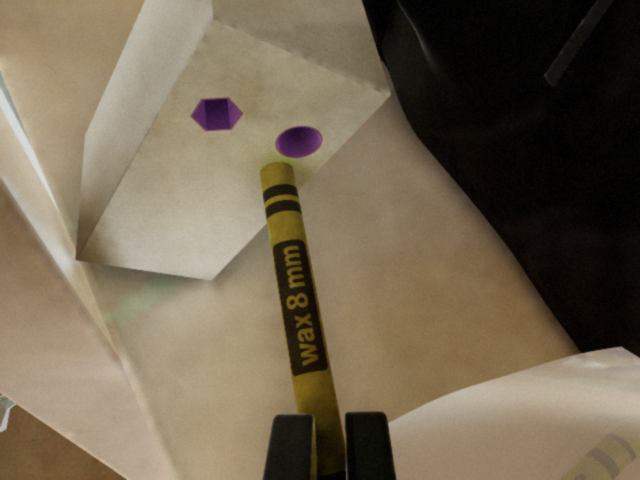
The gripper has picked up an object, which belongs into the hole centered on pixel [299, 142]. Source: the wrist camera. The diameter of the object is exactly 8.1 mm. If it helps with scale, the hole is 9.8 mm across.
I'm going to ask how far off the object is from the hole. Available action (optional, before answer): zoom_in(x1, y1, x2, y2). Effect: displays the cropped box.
zoom_in(200, 110, 390, 300)
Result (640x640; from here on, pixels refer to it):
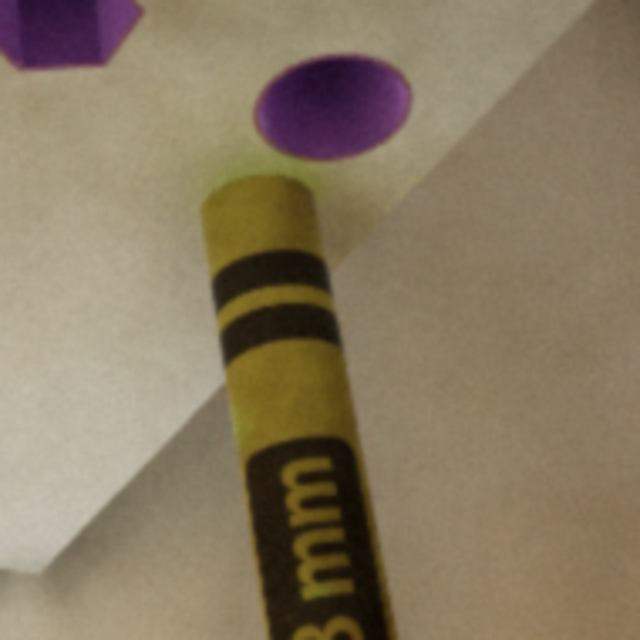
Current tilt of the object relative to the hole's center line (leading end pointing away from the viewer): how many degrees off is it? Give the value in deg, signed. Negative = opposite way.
-7
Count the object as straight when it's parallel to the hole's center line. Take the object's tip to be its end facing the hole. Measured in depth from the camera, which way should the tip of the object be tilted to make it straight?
Away from the camera
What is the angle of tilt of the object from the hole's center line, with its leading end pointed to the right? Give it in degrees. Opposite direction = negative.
-1
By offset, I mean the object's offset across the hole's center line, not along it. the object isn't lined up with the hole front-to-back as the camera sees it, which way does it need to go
forward, toward the camera
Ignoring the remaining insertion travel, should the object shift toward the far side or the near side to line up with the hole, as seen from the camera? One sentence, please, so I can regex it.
It should shift toward the near side.
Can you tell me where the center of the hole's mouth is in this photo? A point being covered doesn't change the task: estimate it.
(333, 109)
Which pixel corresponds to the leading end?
(256, 202)
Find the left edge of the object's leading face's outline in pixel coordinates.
(199, 212)
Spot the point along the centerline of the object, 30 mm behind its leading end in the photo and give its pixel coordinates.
(327, 611)
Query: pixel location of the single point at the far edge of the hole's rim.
(339, 156)
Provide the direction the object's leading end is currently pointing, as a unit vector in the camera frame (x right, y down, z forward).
[-0.18, -0.91, 0.38]
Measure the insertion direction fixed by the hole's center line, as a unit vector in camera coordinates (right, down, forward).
[-0.16, -0.85, 0.50]
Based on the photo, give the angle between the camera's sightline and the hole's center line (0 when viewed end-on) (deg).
49°
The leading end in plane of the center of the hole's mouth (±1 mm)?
yes
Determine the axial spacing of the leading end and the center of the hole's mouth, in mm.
0.9 mm
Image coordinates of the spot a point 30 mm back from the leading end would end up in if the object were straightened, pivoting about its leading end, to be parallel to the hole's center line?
(314, 589)
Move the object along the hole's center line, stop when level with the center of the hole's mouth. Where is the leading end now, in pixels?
(255, 193)
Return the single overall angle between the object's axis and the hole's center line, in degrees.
8°
